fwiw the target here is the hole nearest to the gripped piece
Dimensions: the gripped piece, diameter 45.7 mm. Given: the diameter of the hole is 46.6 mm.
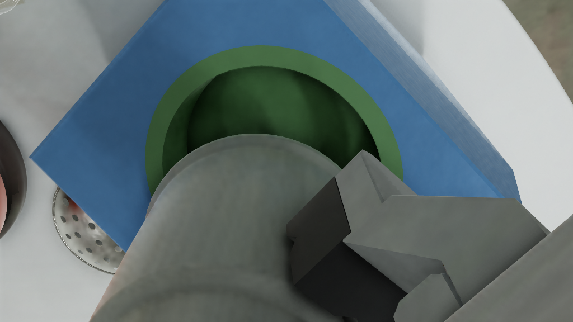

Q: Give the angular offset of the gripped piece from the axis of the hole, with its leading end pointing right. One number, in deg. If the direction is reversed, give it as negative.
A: -10
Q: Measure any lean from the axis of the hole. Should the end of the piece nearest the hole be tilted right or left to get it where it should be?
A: right
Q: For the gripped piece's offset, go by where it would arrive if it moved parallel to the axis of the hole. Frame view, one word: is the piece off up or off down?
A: down
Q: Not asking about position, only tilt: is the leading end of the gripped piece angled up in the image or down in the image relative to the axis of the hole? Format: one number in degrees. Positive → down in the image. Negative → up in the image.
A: +3
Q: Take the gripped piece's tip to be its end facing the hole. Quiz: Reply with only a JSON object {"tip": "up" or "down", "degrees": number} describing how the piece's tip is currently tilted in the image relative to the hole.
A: {"tip": "down", "degrees": 3}
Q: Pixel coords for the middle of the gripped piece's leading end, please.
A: (258, 242)
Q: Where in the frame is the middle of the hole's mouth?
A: (268, 178)
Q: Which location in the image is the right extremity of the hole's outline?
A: (382, 188)
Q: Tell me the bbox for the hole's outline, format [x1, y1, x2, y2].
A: [163, 65, 383, 278]
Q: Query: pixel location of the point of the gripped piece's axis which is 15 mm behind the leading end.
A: (250, 276)
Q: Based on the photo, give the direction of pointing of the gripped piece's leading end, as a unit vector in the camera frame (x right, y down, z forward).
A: [0.06, -0.29, 0.95]
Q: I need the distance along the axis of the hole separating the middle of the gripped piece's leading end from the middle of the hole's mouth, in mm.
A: 6.7
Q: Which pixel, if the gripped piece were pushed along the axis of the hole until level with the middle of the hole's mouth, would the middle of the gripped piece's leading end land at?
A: (267, 227)
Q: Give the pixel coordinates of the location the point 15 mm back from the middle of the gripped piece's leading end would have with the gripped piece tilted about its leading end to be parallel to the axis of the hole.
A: (235, 279)
